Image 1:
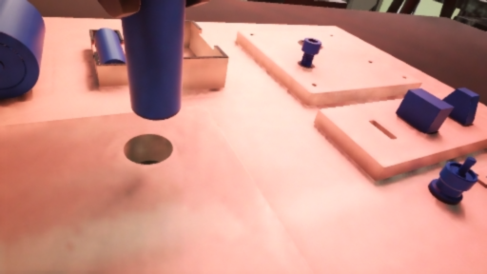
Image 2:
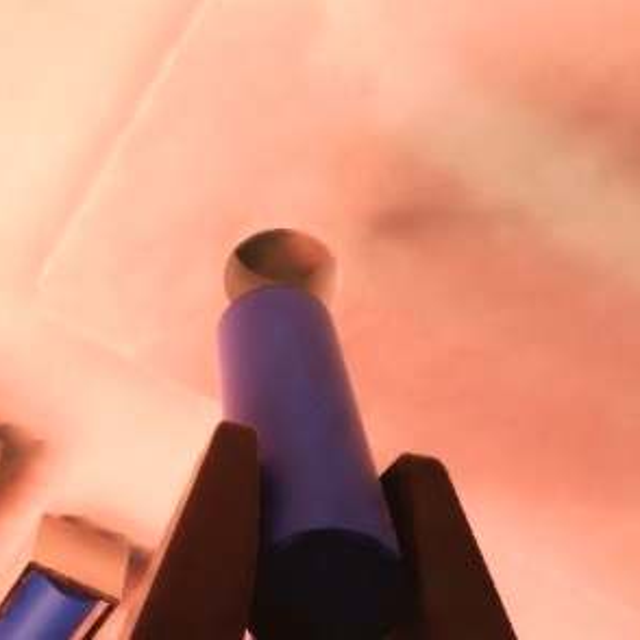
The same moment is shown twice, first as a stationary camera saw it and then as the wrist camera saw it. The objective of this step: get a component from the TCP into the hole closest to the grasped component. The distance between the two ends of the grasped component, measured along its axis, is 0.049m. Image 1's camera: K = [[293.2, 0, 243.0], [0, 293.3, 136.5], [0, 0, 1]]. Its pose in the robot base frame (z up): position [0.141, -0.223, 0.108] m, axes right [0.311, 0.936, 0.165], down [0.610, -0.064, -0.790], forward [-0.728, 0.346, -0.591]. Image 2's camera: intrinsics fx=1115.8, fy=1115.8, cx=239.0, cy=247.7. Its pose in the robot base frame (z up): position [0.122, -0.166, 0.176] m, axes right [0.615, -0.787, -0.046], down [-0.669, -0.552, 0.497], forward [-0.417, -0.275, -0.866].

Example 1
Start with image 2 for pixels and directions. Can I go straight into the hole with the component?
No. Swing the component's tail end 6 deg to the left and 5 deg further from the camera, pivoting on its leading end. Move the component 0.8 mm to the right and 3.6 mm further from the camera. Then slide it straight in.
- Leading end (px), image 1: (156, 105)
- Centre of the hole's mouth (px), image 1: (148, 148)
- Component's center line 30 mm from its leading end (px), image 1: (153, 14)
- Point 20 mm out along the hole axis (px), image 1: (147, 101)
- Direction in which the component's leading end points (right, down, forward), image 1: [-0.18, 0.70, 0.70]
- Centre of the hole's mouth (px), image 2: (282, 280)
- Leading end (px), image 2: (275, 336)
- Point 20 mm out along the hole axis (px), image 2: (280, 359)
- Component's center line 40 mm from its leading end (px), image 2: (312, 534)
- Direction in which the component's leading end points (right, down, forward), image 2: [-0.06, -0.42, 0.91]
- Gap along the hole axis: 19.9 mm
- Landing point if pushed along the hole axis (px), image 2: (277, 259)
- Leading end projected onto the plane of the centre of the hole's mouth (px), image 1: (157, 151)
